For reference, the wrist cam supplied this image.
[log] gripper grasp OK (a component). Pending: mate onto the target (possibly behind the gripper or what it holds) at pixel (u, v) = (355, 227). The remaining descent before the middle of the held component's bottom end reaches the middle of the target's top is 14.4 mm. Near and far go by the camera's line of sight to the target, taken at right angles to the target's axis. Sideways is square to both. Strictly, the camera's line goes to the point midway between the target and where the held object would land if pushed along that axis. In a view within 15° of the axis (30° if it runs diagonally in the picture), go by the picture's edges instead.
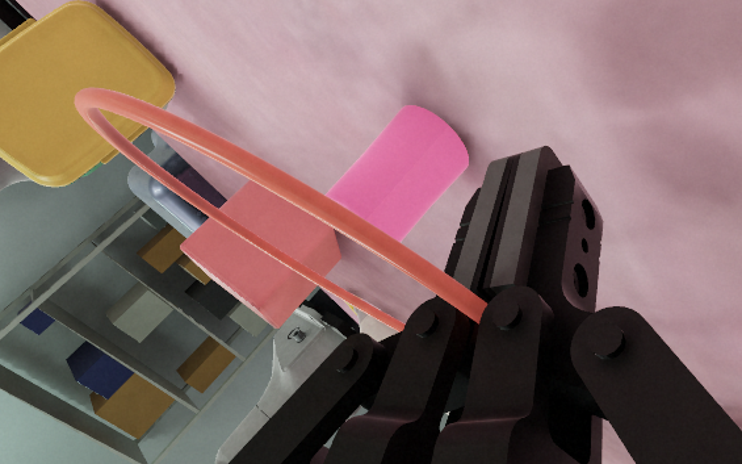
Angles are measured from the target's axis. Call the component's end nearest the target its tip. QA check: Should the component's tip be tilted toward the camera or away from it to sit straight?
The tip should be tilted 4° away from the camera.
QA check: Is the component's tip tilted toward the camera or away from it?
The tip is tilted 4° toward the camera.
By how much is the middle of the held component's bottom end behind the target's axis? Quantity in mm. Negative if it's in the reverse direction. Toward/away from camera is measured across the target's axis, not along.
-15
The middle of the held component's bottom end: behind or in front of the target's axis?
In front
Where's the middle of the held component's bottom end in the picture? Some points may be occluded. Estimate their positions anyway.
(340, 263)
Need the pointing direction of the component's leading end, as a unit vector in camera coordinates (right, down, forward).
[0.48, -0.82, 0.32]
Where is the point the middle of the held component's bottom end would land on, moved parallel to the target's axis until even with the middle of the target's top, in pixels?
(372, 226)
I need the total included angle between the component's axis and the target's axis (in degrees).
9 degrees
